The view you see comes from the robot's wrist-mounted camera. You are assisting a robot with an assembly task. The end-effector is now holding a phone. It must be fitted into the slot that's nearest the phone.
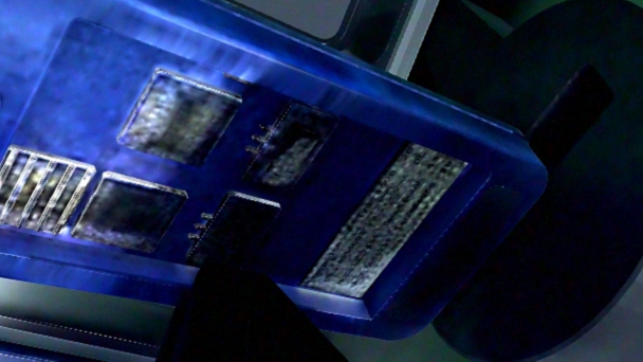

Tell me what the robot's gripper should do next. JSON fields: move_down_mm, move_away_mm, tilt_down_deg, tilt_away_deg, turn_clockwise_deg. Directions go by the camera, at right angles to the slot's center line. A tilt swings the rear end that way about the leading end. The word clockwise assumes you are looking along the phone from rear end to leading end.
{"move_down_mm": -19.8, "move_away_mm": 6.4, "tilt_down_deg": -3, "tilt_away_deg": 9, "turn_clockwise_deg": 1}

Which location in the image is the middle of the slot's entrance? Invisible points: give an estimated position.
(522, 170)

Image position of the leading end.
(472, 243)

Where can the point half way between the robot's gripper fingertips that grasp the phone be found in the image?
(222, 286)

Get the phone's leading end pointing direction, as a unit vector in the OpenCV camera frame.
[0.76, 0.28, 0.58]

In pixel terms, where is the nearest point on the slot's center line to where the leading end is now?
(490, 155)

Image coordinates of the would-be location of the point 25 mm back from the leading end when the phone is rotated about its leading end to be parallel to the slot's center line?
(378, 208)

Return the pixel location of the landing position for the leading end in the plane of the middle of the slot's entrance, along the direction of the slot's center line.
(506, 256)
